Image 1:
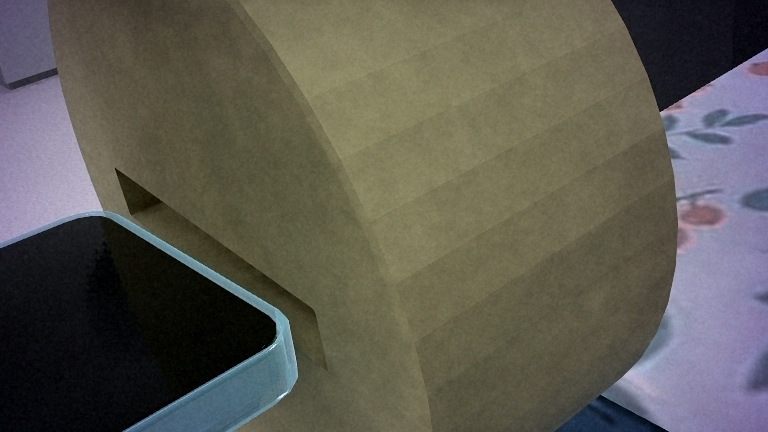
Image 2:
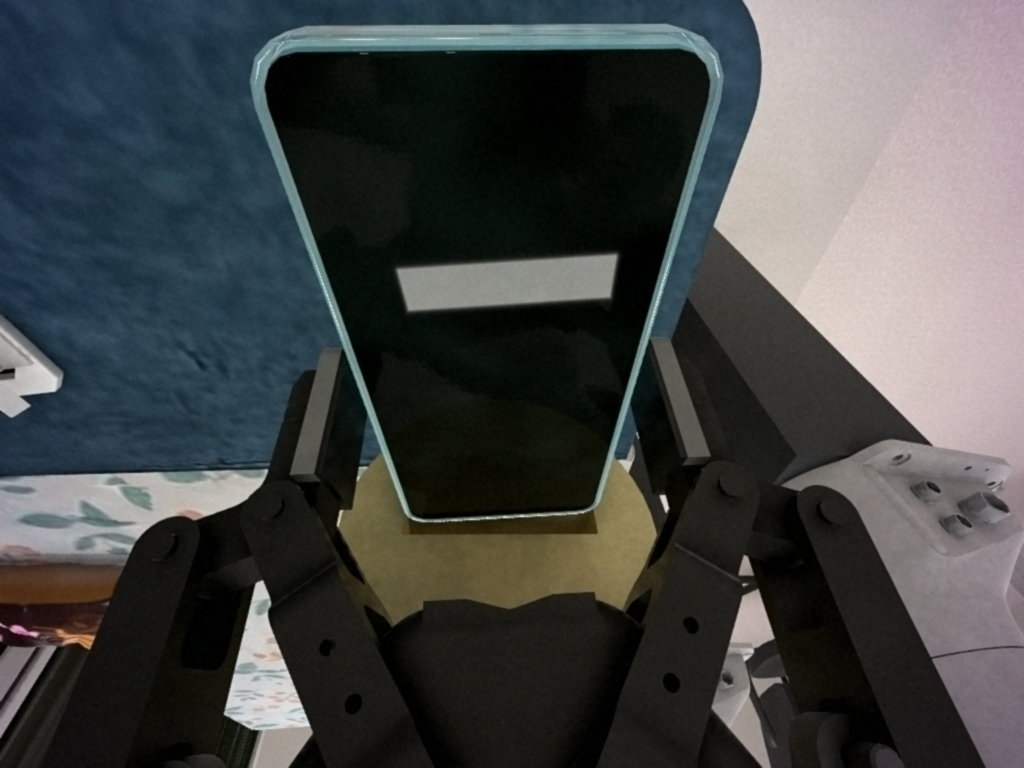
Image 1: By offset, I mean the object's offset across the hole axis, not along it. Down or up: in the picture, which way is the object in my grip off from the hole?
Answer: down
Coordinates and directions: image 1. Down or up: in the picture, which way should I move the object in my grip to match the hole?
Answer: up
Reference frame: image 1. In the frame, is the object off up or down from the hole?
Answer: down
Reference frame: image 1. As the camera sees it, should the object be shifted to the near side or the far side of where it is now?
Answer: the near side
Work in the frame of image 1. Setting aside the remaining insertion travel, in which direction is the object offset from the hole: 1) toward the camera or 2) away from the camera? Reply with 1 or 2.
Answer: 2
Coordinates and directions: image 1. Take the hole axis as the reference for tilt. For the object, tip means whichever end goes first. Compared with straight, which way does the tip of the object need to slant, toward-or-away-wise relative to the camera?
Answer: Toward the camera
